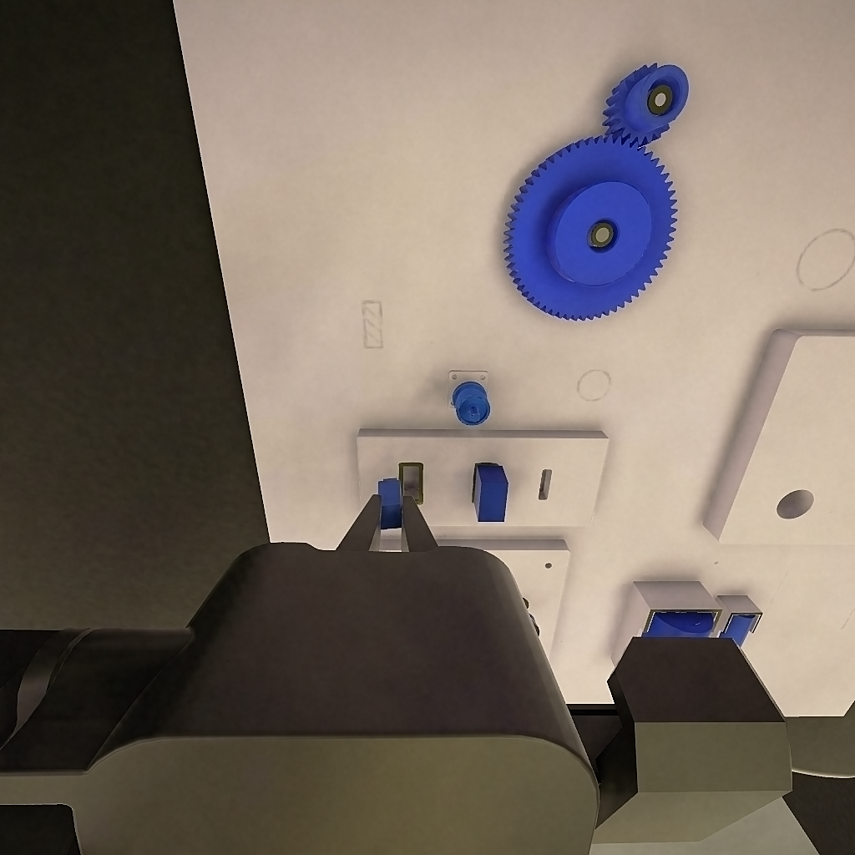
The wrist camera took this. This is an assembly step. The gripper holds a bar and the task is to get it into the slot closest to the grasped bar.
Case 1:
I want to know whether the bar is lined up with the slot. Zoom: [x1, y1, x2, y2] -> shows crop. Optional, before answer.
[320, 420, 470, 570]
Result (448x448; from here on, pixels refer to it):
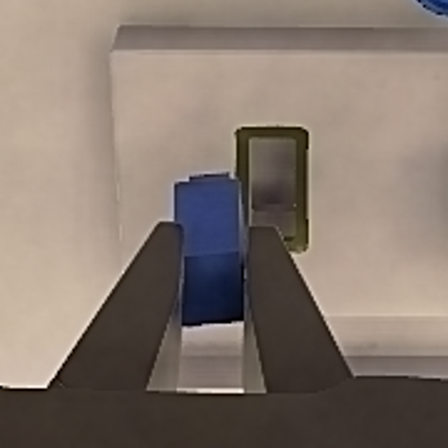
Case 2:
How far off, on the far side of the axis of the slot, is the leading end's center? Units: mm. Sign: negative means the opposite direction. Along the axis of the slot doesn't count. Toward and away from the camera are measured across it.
2
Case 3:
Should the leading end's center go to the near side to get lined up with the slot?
Yes
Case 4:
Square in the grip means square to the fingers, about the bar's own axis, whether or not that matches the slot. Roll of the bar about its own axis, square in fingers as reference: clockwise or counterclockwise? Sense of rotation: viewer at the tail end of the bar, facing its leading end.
Counterclockwise
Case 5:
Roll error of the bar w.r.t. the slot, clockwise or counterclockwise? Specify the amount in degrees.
6° counterclockwise
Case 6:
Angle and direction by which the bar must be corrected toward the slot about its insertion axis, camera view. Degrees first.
6° clockwise
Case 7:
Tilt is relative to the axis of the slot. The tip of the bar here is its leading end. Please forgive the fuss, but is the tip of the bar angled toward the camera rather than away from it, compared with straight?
No
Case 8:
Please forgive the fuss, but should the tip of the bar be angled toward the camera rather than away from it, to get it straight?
Yes
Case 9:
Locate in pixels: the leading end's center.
[215, 230]
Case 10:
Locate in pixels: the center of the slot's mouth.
[272, 190]
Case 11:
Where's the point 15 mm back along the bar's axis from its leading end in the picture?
[212, 261]
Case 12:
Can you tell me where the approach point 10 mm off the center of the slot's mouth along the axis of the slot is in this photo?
[271, 225]
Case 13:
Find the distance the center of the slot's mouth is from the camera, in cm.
20.1 cm
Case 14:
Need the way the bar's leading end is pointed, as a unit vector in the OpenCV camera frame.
[-0.06, -0.13, 0.99]
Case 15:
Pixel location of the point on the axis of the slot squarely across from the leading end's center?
[271, 221]
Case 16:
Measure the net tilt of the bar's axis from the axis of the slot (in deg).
17
